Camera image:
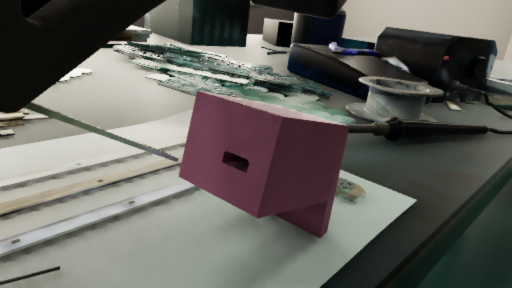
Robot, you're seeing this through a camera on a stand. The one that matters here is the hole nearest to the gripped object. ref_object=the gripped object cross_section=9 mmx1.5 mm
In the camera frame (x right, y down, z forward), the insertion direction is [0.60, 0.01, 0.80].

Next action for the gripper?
Swing the gripped object's back end 12° down in the image and 18° farther from the camera, pivoting on its leading end. Move the gripped object 2 mm down in the image and 8 mm closer to the camera. Then push it straight in.
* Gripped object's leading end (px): (166, 155)
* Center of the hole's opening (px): (235, 161)
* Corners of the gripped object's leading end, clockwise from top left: (156, 149), (178, 158), (177, 162), (155, 153)
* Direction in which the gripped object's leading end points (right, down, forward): [0.33, 0.23, 0.92]
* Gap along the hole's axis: 24 mm
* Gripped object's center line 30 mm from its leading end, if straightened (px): (71, 156)
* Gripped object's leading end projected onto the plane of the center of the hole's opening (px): (219, 154)
